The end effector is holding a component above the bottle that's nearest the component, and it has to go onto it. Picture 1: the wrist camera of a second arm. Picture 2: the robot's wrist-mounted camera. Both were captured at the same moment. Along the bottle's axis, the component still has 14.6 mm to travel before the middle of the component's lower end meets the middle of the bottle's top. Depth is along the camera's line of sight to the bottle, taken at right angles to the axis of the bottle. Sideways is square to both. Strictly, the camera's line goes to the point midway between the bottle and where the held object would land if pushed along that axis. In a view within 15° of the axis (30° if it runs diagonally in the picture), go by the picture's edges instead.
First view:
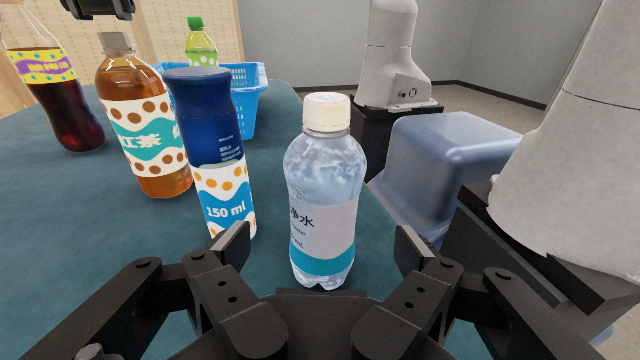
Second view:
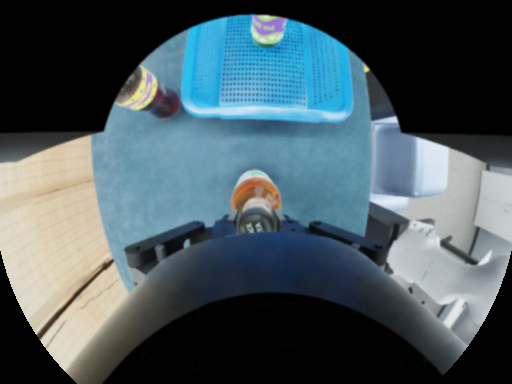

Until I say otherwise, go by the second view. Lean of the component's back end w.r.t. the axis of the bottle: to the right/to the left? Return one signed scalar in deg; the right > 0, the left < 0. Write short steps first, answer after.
Leading end at (255, 222)
10 mm back along its center line: (256, 226)
If it were straight, that would be at (256, 226)
The difference has a component of 0.2 px to the left
At about 1.17 px/mm, that's 0.2 / 1.17 = 0.2 mm
Its back end leans asin(0.2 / 10) = 1° that way, so its leading end points to the right
Answer: -1

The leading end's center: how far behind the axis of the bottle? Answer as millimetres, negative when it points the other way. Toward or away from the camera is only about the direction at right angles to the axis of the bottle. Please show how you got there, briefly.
The second view: leading end at (255, 222), bottle at (258, 217)
The first view: leading end at (103, 14), bottle at (112, 32)
Let g be the gap along the axis, d the offset away from the second view's camera, and s the offset to the right in the second view
s ≈ -2.3 mm
In the second view it looks 3.9 mm out along the axis: 0.35 g + 0.94 d + 0.02 s = 3.9
In the first view it looks 14.7 mm out along the axis: 1.0 g - 0.04 d - 0.01 s = 14.7
Solving: g = 14.6 mm, d = -1.2 mm
Answer: -1.2
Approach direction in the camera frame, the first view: [-0.02, 0.84, 0.54]
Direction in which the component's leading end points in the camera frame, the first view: [-0.01, 0.82, 0.57]
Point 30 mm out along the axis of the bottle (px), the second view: (259, 230)
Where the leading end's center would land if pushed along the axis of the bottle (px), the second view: (255, 216)
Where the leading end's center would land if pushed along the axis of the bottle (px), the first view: (109, 32)

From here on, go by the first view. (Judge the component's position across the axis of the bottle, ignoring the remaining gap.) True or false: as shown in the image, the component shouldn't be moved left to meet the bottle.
True
